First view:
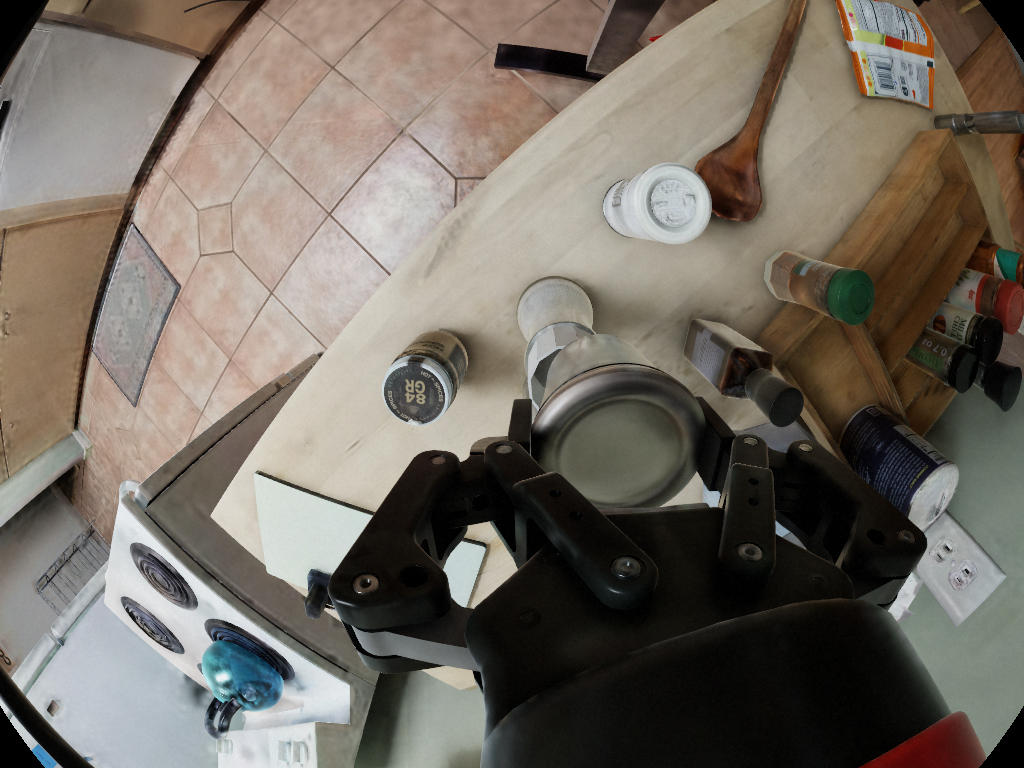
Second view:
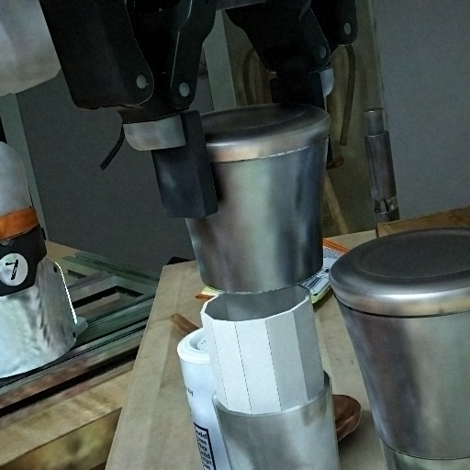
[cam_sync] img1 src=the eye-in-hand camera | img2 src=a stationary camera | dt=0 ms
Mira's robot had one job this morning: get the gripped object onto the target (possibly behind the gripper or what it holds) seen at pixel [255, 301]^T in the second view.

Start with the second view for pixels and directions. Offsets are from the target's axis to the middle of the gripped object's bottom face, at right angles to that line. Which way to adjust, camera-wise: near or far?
Near.
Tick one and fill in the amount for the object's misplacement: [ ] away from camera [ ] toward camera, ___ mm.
Away from camera, 12.1 mm
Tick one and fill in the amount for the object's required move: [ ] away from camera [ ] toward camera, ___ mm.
Toward camera, 12.1 mm
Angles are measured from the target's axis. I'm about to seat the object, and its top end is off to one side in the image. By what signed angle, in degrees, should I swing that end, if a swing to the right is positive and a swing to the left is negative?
-2.6°
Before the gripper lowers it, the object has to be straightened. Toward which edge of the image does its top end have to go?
Left
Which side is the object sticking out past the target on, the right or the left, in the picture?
right
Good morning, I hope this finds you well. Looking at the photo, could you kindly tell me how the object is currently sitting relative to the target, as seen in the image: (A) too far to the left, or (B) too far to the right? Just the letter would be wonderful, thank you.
B
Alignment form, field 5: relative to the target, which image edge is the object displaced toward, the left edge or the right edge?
Right edge
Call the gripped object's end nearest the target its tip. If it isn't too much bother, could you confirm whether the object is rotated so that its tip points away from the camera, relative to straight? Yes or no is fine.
Yes
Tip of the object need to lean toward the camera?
Yes
